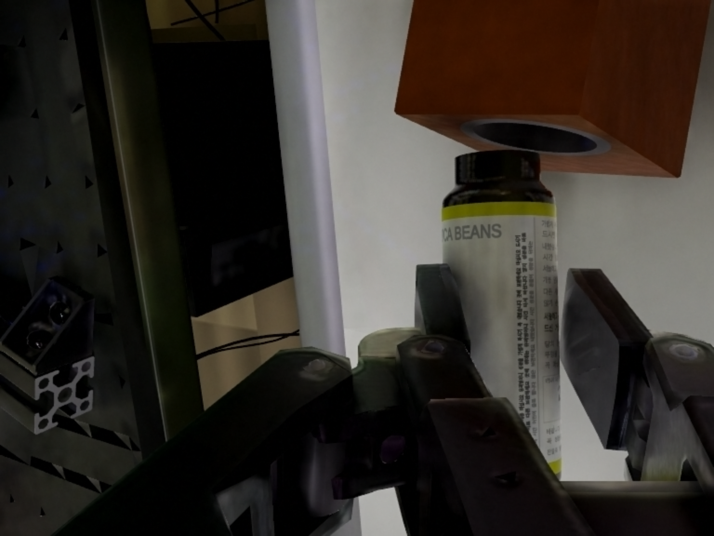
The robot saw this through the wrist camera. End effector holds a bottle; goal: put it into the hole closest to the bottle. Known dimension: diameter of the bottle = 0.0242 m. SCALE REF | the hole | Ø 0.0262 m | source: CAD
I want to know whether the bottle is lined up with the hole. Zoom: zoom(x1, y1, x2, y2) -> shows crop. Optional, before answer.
zoom(290, 80, 690, 480)
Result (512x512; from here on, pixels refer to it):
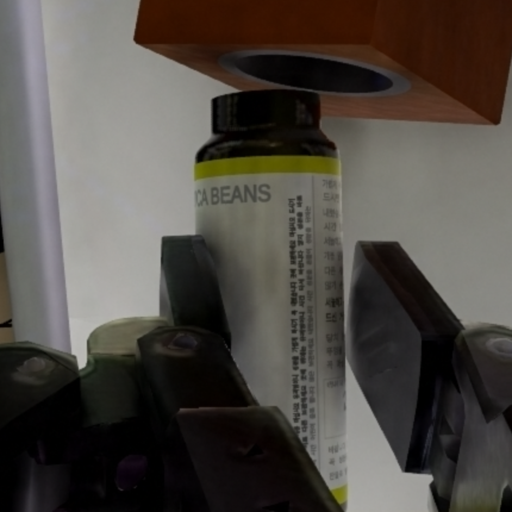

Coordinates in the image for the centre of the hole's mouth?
(312, 74)

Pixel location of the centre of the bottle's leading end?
(264, 99)

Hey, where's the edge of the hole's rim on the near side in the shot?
(317, 57)

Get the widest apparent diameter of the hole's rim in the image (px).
160

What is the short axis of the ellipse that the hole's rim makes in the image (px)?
32

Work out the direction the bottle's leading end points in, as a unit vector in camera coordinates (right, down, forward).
[-0.02, -1.00, 0.03]

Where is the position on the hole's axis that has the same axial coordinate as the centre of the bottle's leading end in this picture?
(307, 105)

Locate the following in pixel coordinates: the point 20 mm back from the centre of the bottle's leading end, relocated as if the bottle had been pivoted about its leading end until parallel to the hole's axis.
(244, 216)

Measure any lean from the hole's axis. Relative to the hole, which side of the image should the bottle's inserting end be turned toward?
Right
